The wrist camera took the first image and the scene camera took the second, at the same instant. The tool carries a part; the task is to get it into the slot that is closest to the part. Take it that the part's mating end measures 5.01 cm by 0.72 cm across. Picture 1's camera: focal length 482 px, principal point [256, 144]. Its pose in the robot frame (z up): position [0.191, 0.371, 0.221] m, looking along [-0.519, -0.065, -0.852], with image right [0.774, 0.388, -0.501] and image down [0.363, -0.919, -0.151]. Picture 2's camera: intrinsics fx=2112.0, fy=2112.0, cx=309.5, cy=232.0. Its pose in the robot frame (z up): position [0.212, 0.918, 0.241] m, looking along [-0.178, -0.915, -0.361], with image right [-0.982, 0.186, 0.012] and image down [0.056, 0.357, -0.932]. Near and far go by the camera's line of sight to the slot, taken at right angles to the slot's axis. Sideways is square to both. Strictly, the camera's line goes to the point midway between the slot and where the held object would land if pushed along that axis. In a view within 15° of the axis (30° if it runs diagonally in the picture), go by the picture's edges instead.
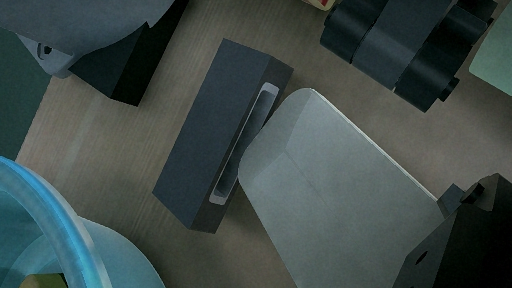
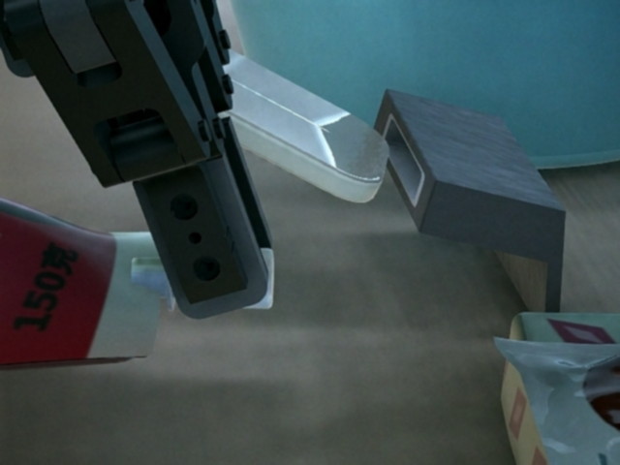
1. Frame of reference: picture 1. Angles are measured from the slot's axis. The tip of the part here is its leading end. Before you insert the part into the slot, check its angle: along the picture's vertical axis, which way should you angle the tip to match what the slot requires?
Down
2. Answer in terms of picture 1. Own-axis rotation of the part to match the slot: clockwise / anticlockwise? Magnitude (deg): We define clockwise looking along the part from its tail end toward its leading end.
anticlockwise, 5.5 deg
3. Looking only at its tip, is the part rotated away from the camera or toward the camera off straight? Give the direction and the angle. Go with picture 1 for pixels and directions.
Away from the camera, 10.3°
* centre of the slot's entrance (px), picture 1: [243, 144]
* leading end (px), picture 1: [269, 127]
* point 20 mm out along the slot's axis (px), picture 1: [271, 162]
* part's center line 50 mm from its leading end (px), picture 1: [320, 191]
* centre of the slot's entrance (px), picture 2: [402, 158]
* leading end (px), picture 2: [382, 173]
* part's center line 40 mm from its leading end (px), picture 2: [258, 107]
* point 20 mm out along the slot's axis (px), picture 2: [336, 142]
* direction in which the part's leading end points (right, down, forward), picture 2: [0.88, 0.47, 0.08]
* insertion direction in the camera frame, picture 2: [0.95, 0.22, 0.22]
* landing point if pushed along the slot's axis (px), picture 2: [407, 179]
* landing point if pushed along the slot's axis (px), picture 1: [259, 121]
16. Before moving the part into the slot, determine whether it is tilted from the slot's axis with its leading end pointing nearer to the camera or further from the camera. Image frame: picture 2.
nearer
